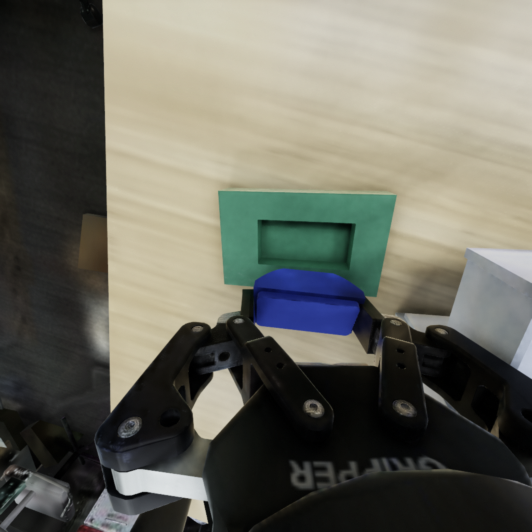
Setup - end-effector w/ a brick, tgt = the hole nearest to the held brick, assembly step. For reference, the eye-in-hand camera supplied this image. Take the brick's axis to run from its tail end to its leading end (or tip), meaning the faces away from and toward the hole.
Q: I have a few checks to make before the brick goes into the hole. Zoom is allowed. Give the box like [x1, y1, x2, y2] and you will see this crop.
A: [200, 190, 390, 380]
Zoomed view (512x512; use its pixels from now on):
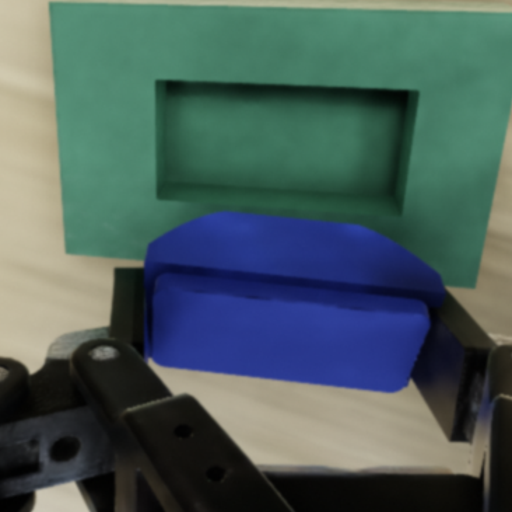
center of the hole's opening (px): (279, 148)
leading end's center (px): (281, 267)
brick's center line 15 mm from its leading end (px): (282, 312)
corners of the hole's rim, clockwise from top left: (155, 79), (420, 90), (401, 216), (156, 199)
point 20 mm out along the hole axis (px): (276, 174)
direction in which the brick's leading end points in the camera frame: [0.10, -0.62, 0.78]
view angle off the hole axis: 17 degrees
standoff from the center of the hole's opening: 0.0149 m
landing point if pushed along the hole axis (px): (283, 242)
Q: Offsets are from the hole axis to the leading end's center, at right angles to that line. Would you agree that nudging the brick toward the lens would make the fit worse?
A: No
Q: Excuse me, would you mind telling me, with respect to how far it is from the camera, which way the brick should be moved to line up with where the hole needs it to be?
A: Nearer the camera
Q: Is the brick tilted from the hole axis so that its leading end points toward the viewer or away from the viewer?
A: toward
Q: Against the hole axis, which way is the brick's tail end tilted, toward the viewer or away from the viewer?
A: away
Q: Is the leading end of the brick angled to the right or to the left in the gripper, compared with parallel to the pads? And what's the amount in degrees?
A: 6 degrees right
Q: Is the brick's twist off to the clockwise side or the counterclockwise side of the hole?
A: clockwise
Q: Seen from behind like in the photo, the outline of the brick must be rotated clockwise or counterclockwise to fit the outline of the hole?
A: counterclockwise
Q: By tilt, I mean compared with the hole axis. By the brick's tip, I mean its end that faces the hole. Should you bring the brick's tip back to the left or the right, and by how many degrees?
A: The right, 4°
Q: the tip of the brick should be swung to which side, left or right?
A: right
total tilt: 16 degrees
